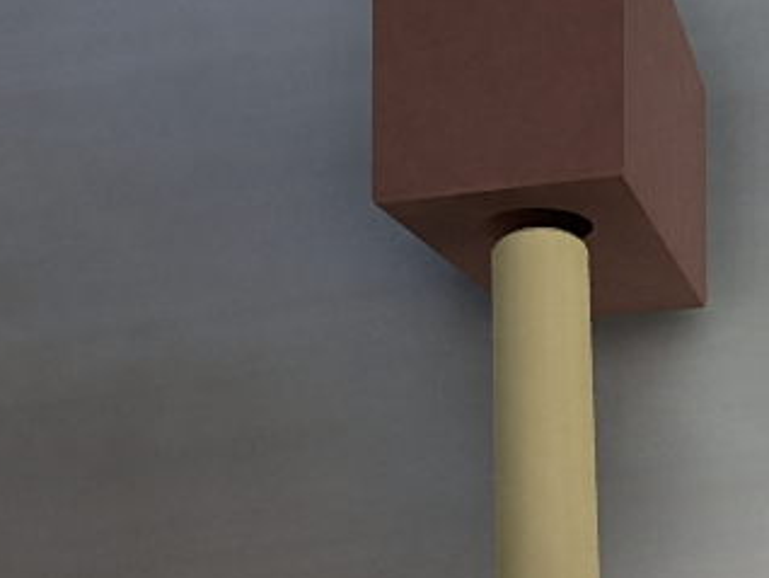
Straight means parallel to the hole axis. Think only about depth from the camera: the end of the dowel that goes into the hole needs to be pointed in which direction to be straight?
Toward the camera

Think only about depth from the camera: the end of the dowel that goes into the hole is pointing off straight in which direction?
Away from the camera

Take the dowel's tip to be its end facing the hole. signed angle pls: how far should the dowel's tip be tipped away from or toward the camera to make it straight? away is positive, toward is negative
-10.4°

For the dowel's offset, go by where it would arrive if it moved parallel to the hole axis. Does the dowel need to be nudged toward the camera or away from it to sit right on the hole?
Away from it
